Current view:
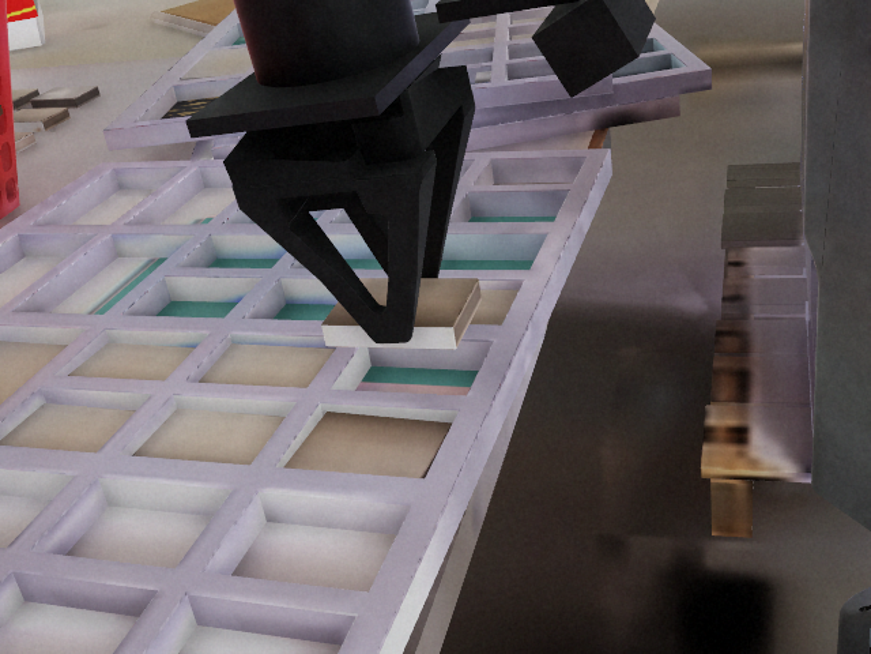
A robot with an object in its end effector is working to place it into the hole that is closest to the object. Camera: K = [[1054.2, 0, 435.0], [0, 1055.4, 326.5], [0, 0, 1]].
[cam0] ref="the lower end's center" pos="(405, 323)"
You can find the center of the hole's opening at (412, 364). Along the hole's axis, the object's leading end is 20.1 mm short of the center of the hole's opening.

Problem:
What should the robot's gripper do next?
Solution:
Shift the object 2 mm away from the camera. Then guide it straight in.
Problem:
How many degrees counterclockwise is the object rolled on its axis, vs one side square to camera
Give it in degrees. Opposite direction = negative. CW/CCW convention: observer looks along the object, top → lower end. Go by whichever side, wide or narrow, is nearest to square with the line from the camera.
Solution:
-24
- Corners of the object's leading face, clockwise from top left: (359, 299), (482, 300), (456, 350), (325, 347)
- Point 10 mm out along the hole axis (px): (409, 343)
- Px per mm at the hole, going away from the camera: 1.3
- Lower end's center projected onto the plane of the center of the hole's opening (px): (413, 367)
